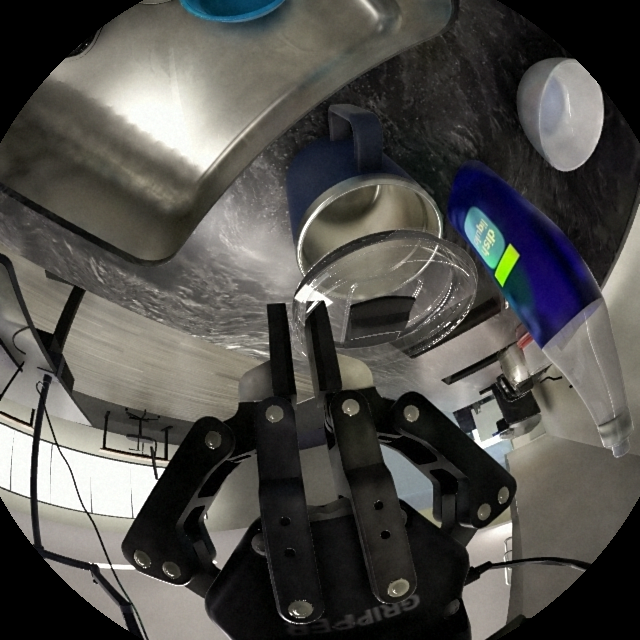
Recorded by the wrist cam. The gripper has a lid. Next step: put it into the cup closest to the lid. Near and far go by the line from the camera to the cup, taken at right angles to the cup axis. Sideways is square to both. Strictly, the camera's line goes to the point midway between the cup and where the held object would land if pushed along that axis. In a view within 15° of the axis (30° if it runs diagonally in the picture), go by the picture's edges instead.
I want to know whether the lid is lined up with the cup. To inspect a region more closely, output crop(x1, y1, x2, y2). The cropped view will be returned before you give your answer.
crop(180, 130, 490, 440)
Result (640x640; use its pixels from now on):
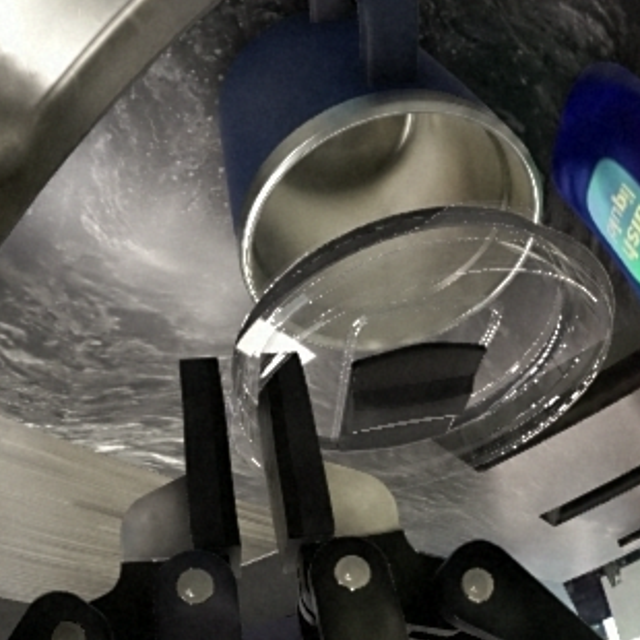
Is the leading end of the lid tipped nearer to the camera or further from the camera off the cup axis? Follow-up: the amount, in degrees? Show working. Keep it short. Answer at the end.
Leading end at (408, 341)
10 mm back along its center line: (422, 376)
If it were straight, that would be at (422, 376)
The difference has a component of 0.5 px further from the camera
At about 2.43 px/mm, that's 0.5 / 2.43 = 0.2 mm
Its back end leans asin(0.2 / 10) = 1° that way, so its leading end points nearer to the camera
So: nearer, 1 degree
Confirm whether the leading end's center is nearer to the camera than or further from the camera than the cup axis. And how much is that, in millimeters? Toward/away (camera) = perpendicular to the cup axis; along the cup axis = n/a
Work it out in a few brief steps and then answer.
Leading end at (408, 341), cup at (401, 250)
Gap along the axis ≈ 33.7 mm
Pushed straight in, it lands at (370, 248)
Its miss has a component of 13.8 px nearer to the camera
Scale that way ≈ 2.64 px/mm
Offset = 13.8 / 2.64 = 5.2 mm
So: nearer, 5.2 mm
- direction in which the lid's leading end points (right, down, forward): [-0.17, -0.82, 0.55]
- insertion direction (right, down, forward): [-0.16, -0.81, 0.57]
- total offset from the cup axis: 9.3 mm
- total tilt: 1 degree
